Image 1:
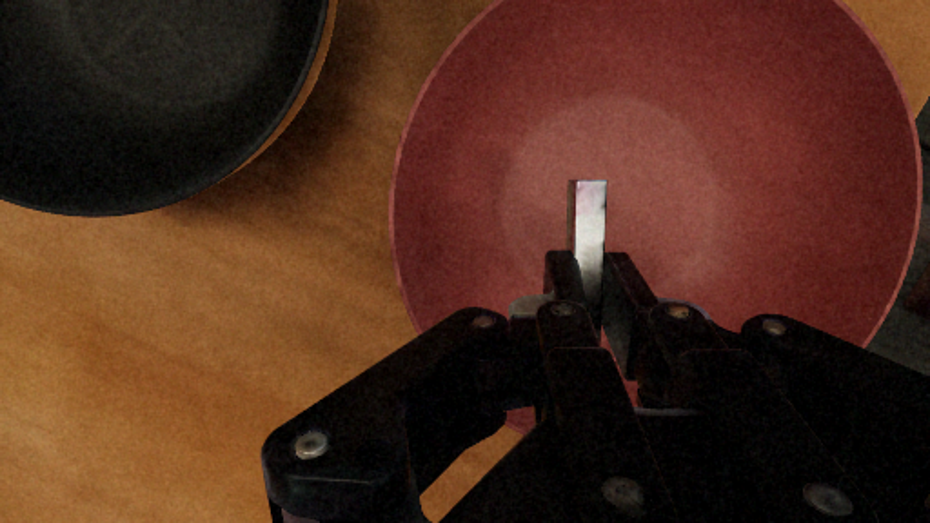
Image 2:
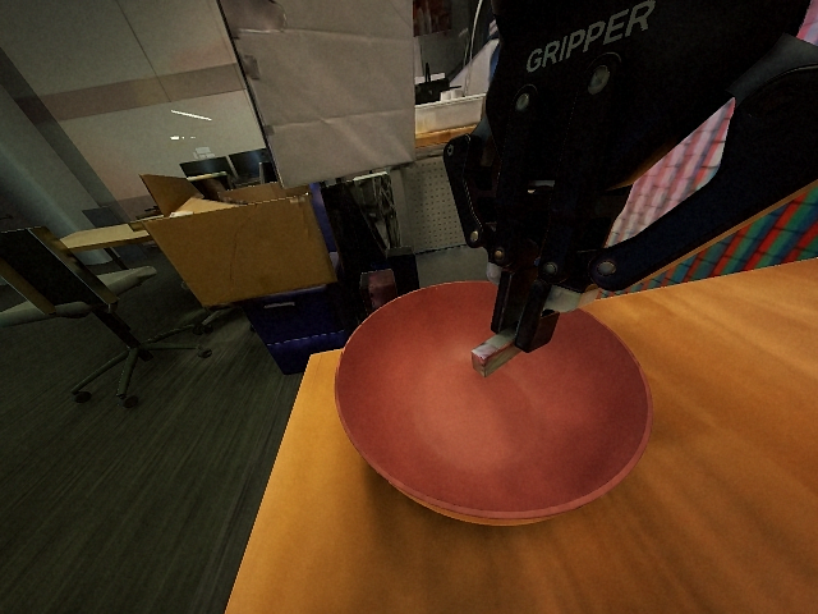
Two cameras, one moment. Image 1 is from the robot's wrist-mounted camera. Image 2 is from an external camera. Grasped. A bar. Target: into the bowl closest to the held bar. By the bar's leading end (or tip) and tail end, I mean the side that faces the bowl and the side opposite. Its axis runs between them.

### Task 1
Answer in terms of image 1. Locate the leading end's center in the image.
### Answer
(579, 270)
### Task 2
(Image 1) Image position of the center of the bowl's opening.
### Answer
(649, 224)
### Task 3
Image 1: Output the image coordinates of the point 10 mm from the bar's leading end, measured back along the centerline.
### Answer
(586, 276)
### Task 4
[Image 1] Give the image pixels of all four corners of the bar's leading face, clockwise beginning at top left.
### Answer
(567, 179), (597, 179), (590, 357), (562, 357)
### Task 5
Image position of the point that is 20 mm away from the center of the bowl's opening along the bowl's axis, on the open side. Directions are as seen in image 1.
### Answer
(669, 233)
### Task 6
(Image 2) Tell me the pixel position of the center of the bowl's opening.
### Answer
(468, 345)
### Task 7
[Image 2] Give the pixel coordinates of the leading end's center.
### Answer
(516, 346)
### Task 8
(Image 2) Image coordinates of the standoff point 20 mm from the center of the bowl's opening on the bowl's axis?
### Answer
(468, 319)
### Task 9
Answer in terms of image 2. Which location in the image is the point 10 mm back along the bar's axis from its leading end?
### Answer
(516, 332)
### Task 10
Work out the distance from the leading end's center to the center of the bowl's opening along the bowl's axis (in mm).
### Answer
7 mm
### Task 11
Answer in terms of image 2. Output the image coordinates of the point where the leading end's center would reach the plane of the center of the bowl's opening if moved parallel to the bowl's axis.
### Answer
(515, 355)
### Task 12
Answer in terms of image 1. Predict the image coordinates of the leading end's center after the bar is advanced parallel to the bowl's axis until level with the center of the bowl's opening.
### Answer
(575, 266)
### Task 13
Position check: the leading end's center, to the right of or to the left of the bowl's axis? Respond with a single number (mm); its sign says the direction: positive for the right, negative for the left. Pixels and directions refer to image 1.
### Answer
-23
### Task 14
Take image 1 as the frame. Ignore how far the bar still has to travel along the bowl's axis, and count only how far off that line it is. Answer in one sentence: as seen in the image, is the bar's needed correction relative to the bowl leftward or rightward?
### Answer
Its needed correction is rightward.
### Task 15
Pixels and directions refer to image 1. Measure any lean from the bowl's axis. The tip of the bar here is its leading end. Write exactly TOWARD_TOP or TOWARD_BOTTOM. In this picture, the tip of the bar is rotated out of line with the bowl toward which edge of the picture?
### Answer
TOWARD_BOTTOM
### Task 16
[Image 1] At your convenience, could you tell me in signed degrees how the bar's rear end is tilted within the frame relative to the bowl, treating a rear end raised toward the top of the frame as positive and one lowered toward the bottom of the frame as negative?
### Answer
+3°
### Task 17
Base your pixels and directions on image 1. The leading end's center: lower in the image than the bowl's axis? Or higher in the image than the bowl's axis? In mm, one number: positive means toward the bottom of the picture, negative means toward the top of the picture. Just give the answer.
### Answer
14
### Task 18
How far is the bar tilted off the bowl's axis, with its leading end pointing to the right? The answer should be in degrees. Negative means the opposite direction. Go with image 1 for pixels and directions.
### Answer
-2
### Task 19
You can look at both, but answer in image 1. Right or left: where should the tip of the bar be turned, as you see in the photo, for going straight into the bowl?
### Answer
right
